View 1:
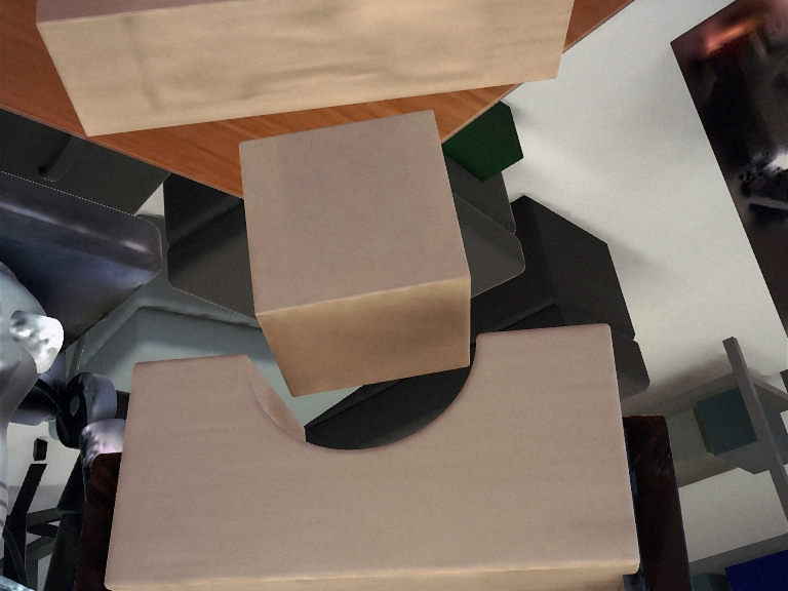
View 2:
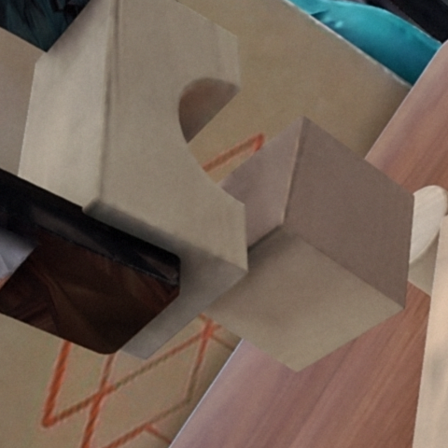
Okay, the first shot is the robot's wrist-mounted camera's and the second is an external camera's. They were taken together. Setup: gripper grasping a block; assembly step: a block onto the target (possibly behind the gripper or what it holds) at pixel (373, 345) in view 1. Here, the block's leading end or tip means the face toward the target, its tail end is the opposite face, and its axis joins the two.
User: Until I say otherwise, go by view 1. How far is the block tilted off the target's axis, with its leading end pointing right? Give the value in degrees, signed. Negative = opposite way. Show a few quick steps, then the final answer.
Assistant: Leading end at (383,384)
20 mm back along its center line: (383,529)
If it were straight, that would be at (406,527)
The difference has a component of 23.4 px left
At about 7.81 px/mm, that's 23.4 / 7.81 = 3.0 mm
Its tail end leans asin(3.0 / 20) = 9° that way, so its leading end points right
So: 9
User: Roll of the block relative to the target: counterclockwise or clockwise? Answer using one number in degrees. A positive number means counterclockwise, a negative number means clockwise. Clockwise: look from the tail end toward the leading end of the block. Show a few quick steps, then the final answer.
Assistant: Across its leading end, its midline runs from (174,400) to (608,367)
Matched to the target, that would run from (166,391) to (606,377)
So it's rolled about 7° counterclockwise
So: 7
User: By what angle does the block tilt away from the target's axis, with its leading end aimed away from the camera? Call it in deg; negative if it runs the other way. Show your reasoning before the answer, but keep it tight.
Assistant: Leading end at (383,384)
20 mm back along its center line: (383,529)
If it were straight, that would be at (406,527)
The difference has a component of 0.4 px away from the camera
At about 2.01 px/mm, that's 0.4 / 2.01 = 0.2 mm
Its tail end leans asin(0.2 / 20) = 1° that way, so its leading end points towards the camera
So: -1
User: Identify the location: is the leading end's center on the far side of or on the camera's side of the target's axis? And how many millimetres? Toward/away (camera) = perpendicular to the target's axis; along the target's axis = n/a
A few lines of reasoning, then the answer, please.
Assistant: View 1: leading end at (383,384), target at (373,345)
View 2: leading end at (195,189), target at (239,205)
Let g be the gap along the axis, d the offset away from view 1's camera, and s the offset to the right in view 1
s ≈ 0.5 mm
In view 1 it looks 5.7 mm out along the axis: 0.9 g + 0.43 d = 5.7
In view 2 it looks 2.1 mm across the axis (down is positive): -0.72 d - 0.69 s = 2.1
Solving: g = 8.0 mm, d = -3.4 mm
So: camera's side, 3.4 mm
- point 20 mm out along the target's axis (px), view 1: (394,477)
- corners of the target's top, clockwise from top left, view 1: (252,315), (473,277), (472,369), (290,401)
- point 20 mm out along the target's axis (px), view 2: (152,147)
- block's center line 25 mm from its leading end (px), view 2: (79,129)
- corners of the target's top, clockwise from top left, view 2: (206,189), (302,109), (280,224), (176,301)
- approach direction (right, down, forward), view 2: [0.77, 0.52, 0.36]
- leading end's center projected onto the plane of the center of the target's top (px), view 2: (229,212)
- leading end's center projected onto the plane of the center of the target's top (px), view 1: (375,334)
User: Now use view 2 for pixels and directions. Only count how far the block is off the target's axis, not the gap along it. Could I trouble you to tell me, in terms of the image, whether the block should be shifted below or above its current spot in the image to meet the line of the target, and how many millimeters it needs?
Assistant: Above, 2.1 mm
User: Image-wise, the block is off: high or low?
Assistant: Low
